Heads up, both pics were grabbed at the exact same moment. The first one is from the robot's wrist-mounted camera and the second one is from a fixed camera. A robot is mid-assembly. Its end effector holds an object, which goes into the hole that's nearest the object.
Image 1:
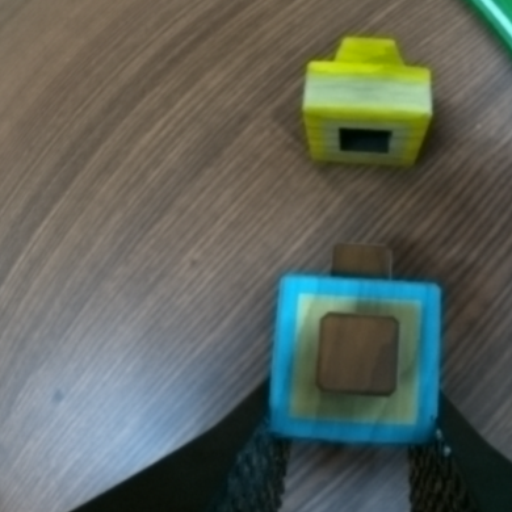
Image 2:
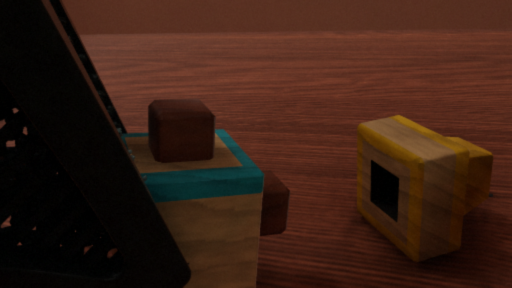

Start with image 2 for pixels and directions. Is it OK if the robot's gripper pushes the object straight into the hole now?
No. Tilt the object's back end 7.5° down in the image and 4.1° away from the camera, pivoting on its leading end. Move the object 4 mm down in the image and 3 mm away from the camera. Then guide it straight in.
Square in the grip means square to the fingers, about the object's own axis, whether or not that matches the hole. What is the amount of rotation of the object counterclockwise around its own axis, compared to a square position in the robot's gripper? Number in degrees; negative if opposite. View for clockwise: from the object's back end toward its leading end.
-0.7
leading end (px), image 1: (361, 251)
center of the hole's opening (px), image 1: (364, 141)
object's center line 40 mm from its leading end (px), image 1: (351, 422)
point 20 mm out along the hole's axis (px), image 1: (361, 210)
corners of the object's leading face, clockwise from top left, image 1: (332, 239), (392, 242), (386, 262), (334, 258)
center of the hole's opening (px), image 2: (383, 190)
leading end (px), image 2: (280, 200)
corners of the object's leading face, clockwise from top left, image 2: (273, 167), (293, 188), (288, 236), (269, 212)
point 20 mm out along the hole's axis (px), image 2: (321, 206)
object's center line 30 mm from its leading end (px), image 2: (167, 212)
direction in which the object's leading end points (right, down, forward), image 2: [0.94, -0.05, 0.33]
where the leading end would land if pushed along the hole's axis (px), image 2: (384, 175)
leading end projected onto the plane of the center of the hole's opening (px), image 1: (366, 132)
